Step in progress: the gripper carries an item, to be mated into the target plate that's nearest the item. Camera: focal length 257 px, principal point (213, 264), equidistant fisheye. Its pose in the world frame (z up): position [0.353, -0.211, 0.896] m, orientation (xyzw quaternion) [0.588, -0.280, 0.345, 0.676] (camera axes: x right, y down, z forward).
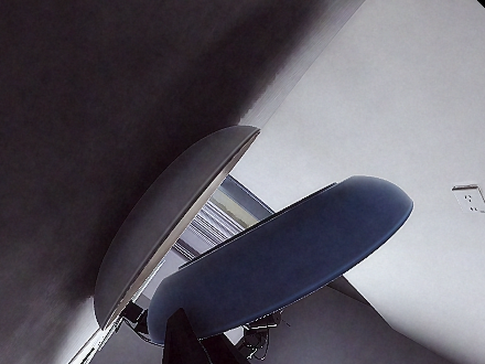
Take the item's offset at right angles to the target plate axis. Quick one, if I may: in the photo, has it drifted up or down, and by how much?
Up, 37.7 mm
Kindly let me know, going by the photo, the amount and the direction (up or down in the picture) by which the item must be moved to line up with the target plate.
Down, 37.7 mm
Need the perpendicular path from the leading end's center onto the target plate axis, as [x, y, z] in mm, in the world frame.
[-32.2, -39.2, 0.0]
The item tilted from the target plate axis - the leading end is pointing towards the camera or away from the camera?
Away
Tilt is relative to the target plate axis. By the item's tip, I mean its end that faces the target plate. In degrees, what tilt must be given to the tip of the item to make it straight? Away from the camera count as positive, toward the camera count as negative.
-9°
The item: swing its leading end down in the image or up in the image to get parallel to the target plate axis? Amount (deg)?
Down, 23 degrees
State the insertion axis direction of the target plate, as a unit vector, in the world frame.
[0.00, 0.00, -1.00]
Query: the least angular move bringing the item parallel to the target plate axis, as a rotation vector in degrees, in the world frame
[5, 24, 0]
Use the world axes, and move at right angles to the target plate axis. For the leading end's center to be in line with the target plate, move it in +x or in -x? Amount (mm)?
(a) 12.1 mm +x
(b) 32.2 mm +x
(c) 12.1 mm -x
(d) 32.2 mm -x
d
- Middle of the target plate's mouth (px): (180, 228)
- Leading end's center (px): (256, 224)
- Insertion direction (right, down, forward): [-0.78, -0.60, -0.15]
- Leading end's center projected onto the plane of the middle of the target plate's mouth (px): (210, 187)
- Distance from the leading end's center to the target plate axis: 50.8 mm
